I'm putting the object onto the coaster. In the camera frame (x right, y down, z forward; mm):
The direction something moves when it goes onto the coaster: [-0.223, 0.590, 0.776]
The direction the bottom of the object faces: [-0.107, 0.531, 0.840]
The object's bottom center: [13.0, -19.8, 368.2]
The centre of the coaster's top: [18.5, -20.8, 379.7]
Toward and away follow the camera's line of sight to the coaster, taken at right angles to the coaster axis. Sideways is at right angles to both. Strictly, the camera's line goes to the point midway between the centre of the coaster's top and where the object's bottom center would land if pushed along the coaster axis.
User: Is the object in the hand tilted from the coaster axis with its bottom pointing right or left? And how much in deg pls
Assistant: 5° right
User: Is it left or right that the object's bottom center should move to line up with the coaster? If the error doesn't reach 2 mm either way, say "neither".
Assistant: right
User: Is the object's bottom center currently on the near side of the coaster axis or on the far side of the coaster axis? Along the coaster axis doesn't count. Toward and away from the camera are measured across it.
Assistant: near side
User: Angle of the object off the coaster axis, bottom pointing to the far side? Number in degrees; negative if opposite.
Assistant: 7
